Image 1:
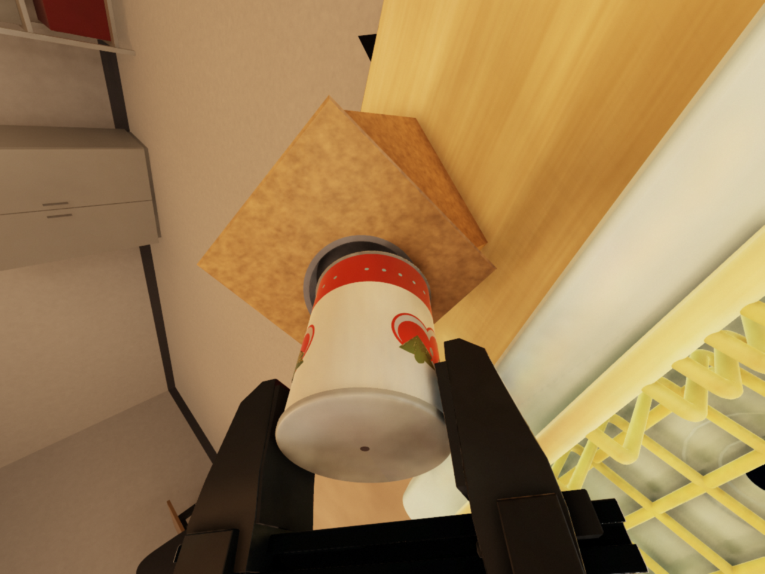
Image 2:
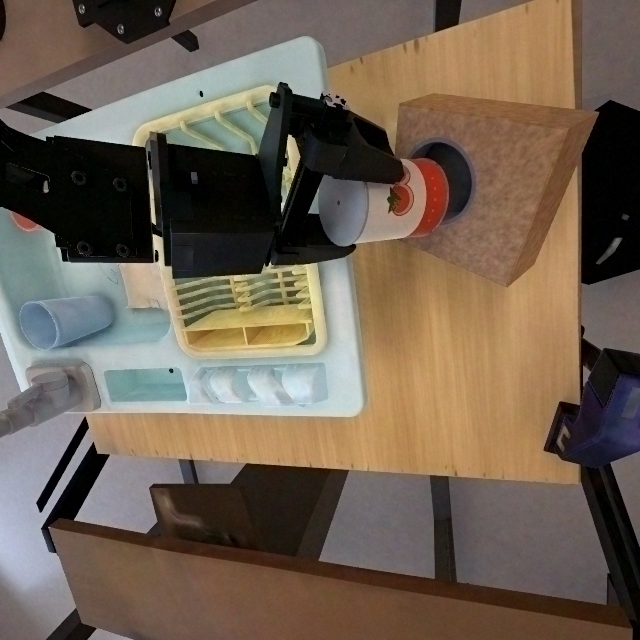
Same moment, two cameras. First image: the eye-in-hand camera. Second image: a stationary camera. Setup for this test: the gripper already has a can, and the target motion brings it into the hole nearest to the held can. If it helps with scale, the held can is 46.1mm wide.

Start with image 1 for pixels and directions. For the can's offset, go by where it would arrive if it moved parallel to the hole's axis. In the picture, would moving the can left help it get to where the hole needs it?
Yes
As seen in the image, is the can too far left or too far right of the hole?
Too far right
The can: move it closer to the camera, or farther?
Farther
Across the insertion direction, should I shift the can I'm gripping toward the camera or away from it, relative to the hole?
I should shift it away from the camera.
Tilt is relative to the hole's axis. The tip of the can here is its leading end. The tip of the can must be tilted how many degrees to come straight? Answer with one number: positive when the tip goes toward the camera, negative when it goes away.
-17°
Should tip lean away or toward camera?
away
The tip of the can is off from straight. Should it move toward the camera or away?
away
